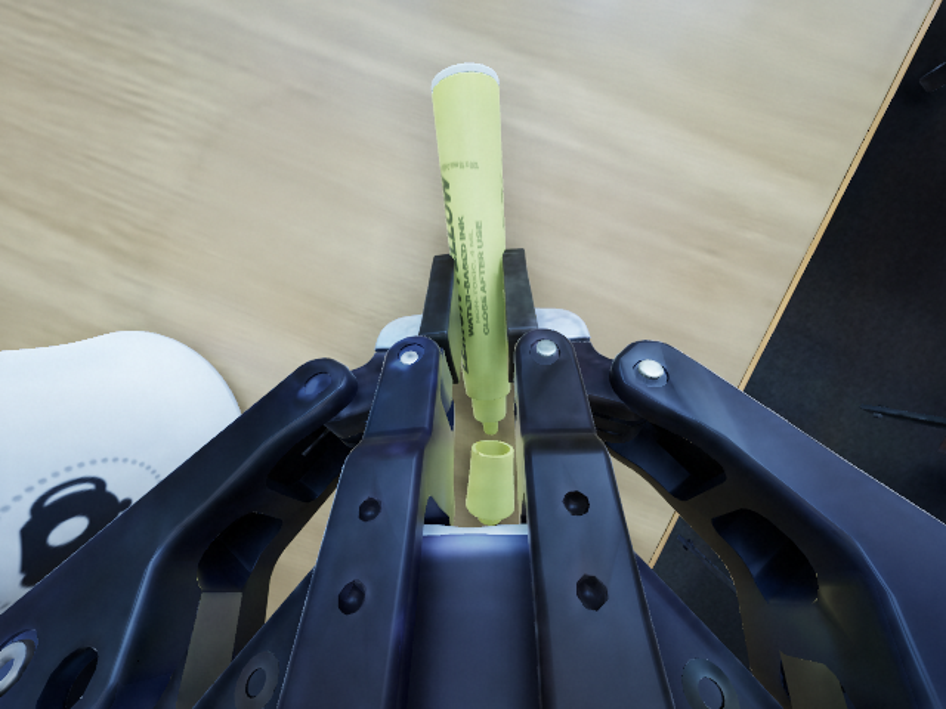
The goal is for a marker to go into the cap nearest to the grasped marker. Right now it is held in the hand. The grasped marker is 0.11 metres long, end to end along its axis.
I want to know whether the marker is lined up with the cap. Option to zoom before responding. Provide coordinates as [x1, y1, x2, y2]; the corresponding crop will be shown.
[400, 340, 550, 490]
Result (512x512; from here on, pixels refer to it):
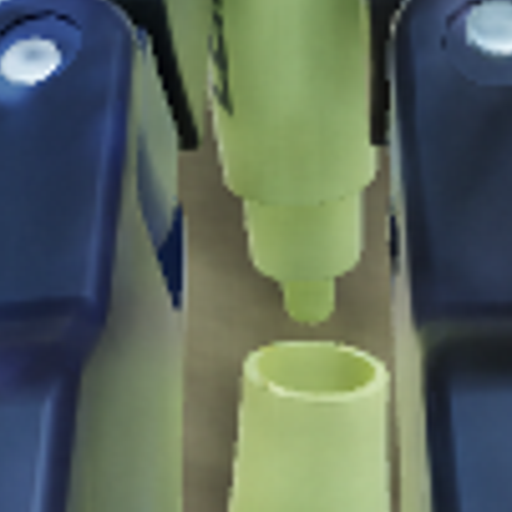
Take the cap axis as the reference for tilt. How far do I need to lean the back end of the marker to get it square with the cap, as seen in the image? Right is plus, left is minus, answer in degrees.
6°
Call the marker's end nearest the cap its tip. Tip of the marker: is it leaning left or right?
Right.
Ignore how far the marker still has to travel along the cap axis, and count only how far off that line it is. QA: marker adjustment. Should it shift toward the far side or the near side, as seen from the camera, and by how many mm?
Near side, 2.9 mm
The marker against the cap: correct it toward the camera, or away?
toward the camera
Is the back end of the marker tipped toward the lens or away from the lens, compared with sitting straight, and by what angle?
Toward the lens, 13°
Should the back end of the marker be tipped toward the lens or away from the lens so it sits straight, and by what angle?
Away from the lens, 13°
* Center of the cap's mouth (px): (315, 368)
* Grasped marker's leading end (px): (311, 324)
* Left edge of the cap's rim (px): (256, 364)
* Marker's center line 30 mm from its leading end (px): (292, 78)
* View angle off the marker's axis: 56 degrees
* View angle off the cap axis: 67 degrees
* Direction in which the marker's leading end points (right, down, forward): [0.08, 0.95, 0.31]
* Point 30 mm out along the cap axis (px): (327, 102)
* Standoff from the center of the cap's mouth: 3.9 mm
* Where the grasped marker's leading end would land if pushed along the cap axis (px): (310, 357)
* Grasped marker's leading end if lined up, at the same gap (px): (316, 334)
